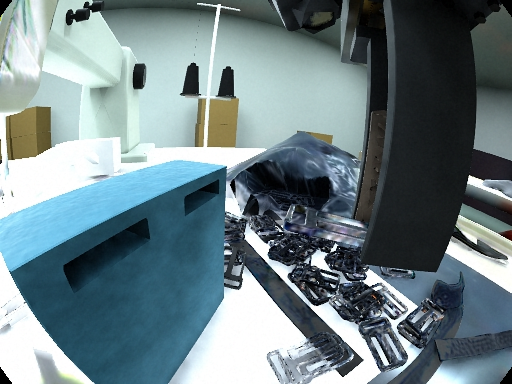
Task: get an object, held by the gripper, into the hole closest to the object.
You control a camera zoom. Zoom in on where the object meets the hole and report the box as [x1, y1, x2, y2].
[120, 40, 420, 340]
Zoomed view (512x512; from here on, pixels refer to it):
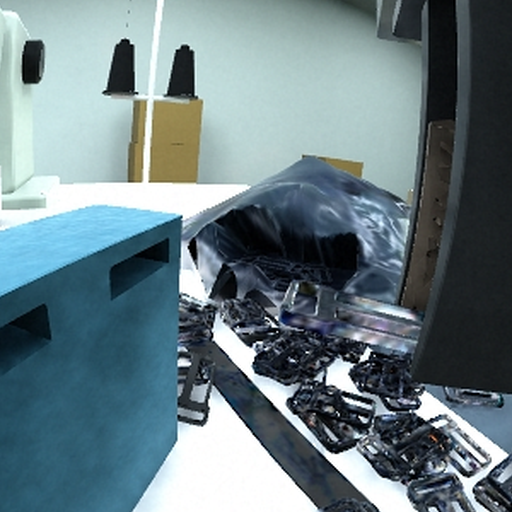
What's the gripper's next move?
Swing the object's tail end 4° up in the image and 2° toward the camera, pivoting on its leading end. Turn it 4° counterclockwise, as seen from its tail end. Then guide it straight in.
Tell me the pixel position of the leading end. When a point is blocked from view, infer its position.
[285, 297]
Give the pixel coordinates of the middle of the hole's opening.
[143, 265]
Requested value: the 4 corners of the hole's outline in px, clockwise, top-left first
[109, 267], [169, 236], [168, 263], [110, 301]
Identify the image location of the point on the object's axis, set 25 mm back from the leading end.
[405, 326]
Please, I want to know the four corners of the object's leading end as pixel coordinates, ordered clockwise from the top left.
[292, 277], [290, 287], [275, 322], [278, 309]
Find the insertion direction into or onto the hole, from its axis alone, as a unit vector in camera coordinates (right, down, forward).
[-0.95, -0.16, 0.25]
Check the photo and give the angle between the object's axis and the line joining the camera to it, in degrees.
87°
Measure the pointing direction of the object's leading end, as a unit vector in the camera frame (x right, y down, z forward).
[-0.95, -0.23, 0.22]
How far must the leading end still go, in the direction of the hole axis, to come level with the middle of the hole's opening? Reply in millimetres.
32 mm
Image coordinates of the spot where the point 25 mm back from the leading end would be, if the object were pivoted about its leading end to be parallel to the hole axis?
[407, 318]
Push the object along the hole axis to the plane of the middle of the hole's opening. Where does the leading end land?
[141, 269]
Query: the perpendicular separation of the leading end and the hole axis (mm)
1 mm
